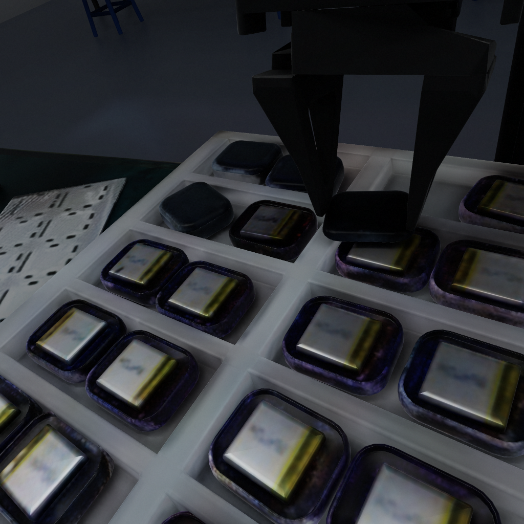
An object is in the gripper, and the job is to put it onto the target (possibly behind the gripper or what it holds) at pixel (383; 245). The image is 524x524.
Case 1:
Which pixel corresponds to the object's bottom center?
[368, 216]
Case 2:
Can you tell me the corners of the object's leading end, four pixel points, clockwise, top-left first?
[329, 194], [415, 192], [415, 242], [319, 241]
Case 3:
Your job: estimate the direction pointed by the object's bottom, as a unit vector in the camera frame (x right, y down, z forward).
[0.21, 0.68, 0.70]
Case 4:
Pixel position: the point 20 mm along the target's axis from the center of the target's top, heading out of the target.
[382, 213]
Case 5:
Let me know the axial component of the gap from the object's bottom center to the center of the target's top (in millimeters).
4.5 mm
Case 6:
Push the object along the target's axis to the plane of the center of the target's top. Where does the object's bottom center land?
[369, 222]
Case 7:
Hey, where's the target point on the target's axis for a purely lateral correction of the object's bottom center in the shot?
[383, 238]
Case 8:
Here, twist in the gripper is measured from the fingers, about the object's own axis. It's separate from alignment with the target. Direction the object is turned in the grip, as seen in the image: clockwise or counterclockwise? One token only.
counterclockwise
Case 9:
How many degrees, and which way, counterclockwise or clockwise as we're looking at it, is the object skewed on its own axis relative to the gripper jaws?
11.4 degrees counterclockwise
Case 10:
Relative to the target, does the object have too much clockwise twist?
No.
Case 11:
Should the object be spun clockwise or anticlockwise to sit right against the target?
clockwise
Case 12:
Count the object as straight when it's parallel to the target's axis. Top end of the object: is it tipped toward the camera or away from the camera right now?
toward
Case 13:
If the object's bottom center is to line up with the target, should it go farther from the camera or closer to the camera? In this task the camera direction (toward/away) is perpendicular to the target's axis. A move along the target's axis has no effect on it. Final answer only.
closer
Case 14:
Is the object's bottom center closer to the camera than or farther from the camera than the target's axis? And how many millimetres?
farther, 17.9 mm
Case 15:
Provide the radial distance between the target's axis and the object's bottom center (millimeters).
19.1 mm
